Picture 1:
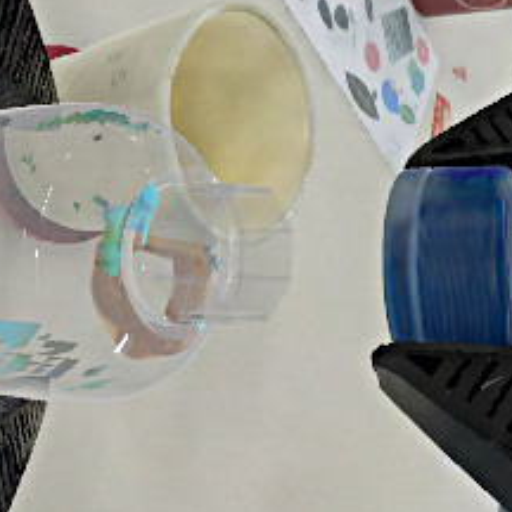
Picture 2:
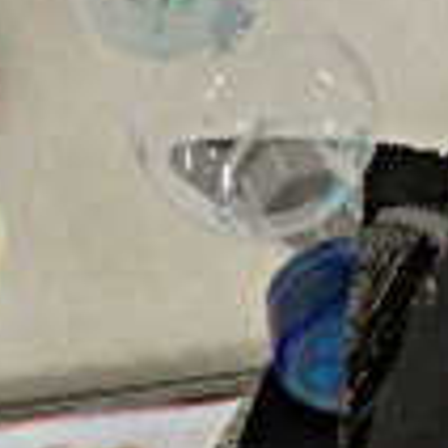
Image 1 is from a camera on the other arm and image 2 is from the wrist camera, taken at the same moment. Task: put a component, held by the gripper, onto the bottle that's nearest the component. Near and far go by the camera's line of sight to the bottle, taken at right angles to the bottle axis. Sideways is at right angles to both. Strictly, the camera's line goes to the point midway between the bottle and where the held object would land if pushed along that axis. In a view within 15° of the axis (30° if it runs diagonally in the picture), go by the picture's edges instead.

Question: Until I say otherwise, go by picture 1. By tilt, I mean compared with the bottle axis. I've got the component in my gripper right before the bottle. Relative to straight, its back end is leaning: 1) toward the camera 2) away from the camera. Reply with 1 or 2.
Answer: 2
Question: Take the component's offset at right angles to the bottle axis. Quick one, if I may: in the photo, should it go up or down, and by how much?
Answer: Up, 2 mm
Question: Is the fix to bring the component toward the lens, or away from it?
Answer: Toward the lens, 3 mm.
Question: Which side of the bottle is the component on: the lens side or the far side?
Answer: the far side
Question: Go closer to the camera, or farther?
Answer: Closer.
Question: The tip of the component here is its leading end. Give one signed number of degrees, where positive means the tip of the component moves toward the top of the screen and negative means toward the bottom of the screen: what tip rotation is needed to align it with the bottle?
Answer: 2
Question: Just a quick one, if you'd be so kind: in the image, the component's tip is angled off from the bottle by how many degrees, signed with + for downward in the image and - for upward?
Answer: +2°
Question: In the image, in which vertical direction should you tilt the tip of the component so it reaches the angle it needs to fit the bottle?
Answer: Up
